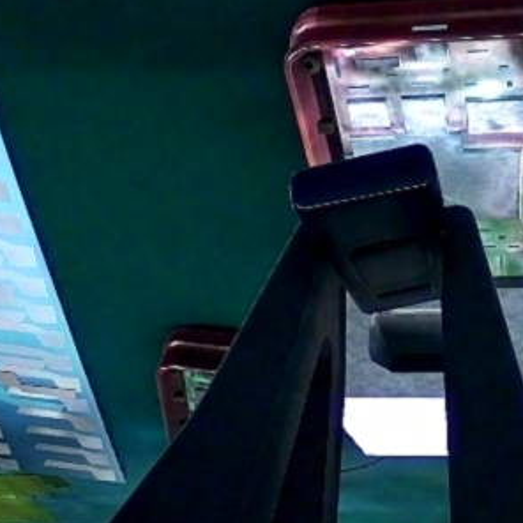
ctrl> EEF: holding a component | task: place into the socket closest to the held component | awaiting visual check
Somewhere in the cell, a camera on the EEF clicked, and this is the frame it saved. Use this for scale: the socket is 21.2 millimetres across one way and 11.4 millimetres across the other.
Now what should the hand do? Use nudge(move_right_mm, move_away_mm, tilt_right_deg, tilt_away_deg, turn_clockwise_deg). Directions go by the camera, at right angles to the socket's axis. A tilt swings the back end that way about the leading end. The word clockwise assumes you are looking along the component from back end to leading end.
nudge(0.4, -0.4, 1, 5, 11)
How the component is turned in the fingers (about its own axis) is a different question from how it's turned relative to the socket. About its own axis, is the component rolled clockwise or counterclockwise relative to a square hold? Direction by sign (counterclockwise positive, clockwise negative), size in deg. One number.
11
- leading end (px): [408, 290]
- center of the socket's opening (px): [426, 339]
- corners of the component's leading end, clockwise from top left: [355, 284], [454, 263], [462, 297], [361, 318]
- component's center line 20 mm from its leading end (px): [391, 250]
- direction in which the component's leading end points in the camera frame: [0.14, 0.48, 0.86]
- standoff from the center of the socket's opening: 24 mm
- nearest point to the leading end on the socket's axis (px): [411, 292]
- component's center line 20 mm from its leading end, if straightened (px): [390, 237]
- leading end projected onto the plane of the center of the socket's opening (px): [424, 338]
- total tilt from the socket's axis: 6°
